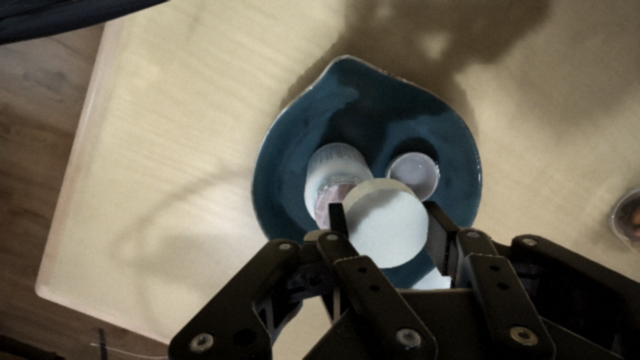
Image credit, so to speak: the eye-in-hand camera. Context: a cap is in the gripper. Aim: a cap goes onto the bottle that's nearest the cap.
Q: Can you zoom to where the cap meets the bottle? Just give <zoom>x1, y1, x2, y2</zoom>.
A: <zoom>260, 120, 480, 340</zoom>
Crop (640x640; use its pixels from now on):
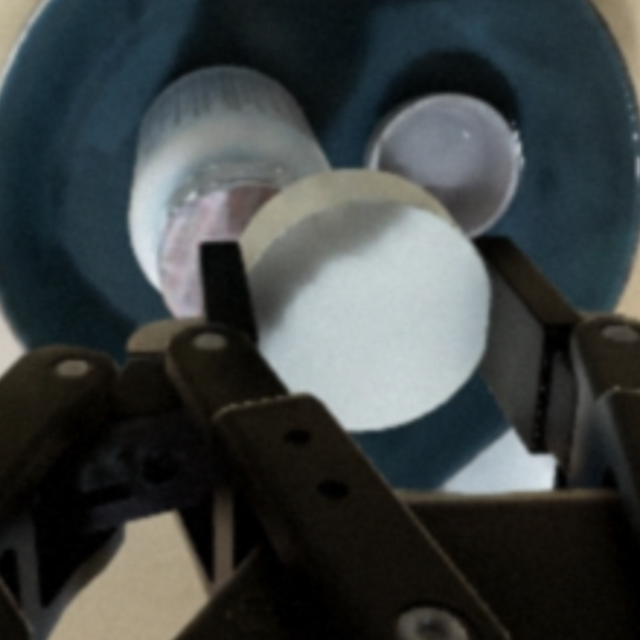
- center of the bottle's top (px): x=245, y=267
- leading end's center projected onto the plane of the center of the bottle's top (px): x=331, y=241
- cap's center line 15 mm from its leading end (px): x=363, y=316
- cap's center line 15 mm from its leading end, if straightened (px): x=363, y=317
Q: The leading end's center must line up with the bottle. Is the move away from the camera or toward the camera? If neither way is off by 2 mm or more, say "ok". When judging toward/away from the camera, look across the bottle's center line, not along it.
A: ok
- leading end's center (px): x=347, y=280
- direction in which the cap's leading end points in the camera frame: [0.00, -0.30, 0.95]
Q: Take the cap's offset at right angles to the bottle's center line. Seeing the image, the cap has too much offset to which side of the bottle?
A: The right
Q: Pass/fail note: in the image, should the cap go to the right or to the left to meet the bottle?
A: To the left
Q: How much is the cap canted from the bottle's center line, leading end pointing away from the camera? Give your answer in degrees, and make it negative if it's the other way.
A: +1
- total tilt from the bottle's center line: 1 degree
